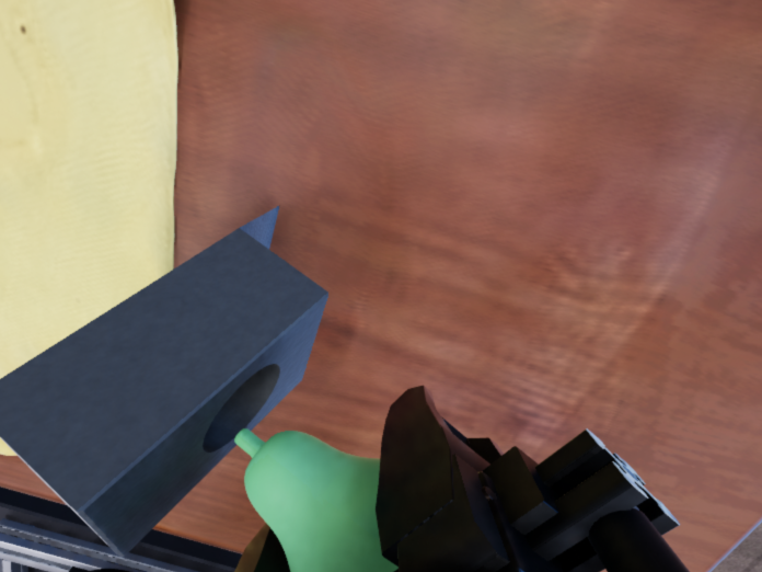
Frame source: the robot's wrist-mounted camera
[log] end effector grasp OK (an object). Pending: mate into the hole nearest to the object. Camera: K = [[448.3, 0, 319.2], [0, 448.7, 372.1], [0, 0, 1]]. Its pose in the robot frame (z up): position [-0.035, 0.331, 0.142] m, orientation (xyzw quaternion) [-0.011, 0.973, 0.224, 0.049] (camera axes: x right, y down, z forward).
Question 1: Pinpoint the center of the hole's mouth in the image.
x=243, y=408
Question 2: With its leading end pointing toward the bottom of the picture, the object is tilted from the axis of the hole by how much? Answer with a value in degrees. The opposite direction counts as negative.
0
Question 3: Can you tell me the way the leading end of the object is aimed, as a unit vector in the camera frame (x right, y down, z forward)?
[-0.78, -0.60, 0.19]
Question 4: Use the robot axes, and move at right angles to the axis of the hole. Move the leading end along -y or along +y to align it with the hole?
-y
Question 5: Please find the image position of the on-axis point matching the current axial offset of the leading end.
x=255, y=418
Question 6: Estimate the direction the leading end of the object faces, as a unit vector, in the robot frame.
[0.82, -0.46, -0.35]
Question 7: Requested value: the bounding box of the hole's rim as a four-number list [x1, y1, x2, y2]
[202, 363, 279, 452]
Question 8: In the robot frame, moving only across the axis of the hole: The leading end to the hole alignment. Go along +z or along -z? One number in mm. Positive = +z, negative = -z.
-5.3
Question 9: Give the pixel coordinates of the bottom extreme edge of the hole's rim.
x=205, y=452
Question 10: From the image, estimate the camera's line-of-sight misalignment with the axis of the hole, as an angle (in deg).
74°
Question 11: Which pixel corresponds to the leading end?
x=239, y=433
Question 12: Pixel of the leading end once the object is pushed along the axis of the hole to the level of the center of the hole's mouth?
x=226, y=422
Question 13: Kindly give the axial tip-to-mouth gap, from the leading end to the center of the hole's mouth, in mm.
4.1 mm
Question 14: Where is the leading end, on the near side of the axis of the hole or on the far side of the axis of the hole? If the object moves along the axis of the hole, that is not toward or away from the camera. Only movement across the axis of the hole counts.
near side
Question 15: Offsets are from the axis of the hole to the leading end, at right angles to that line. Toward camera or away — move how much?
3.2 mm away from the camera.
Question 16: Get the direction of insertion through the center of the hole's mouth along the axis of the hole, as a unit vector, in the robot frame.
[0.82, -0.45, -0.36]
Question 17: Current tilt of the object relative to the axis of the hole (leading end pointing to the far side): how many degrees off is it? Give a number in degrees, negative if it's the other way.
-1
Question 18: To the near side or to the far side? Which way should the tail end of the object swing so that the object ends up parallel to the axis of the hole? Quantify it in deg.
near side, 1°
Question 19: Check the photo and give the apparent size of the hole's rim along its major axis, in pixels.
113 px
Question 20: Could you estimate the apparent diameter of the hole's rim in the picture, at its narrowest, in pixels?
31 px
